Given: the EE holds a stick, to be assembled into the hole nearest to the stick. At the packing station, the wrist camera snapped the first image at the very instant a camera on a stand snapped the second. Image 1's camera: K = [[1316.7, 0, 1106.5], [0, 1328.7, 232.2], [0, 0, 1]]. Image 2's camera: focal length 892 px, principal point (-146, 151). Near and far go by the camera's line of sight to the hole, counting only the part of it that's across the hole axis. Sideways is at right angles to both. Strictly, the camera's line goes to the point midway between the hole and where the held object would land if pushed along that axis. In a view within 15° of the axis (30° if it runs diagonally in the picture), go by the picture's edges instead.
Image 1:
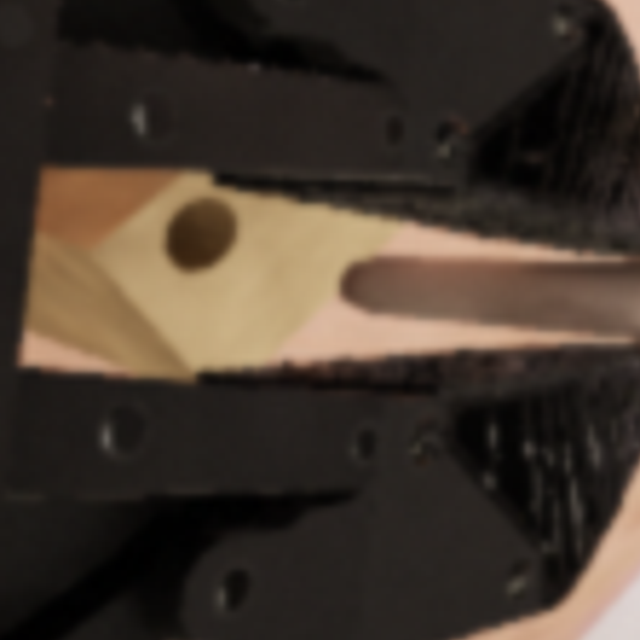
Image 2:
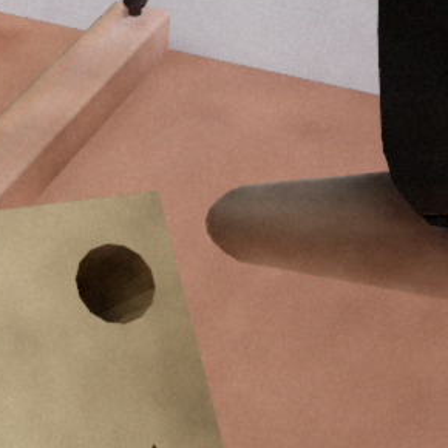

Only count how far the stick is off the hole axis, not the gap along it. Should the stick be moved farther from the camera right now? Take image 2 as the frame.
No
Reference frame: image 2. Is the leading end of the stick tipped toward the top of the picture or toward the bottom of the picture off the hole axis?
Up
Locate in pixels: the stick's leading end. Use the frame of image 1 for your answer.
(353, 283)
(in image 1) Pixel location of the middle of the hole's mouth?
(201, 234)
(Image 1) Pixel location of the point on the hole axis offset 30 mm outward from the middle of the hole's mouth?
(354, 288)
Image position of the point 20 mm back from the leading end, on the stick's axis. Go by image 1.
(483, 291)
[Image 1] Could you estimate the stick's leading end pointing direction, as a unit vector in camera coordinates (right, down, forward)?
[-1.00, -0.05, 0.07]
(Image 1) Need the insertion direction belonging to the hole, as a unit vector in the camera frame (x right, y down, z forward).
[-0.93, -0.27, 0.25]
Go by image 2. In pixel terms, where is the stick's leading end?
(230, 223)
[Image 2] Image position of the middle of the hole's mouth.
(115, 283)
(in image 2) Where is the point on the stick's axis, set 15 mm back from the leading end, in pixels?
(312, 226)
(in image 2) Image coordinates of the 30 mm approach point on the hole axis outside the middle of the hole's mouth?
(205, 234)
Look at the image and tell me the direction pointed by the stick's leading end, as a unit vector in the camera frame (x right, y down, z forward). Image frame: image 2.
[-0.12, 0.06, 0.99]
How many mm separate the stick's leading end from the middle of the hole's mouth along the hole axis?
31.7 mm
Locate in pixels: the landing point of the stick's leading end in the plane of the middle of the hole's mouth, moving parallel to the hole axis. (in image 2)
(130, 276)
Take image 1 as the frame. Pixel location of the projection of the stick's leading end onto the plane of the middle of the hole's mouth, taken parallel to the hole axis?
(189, 226)
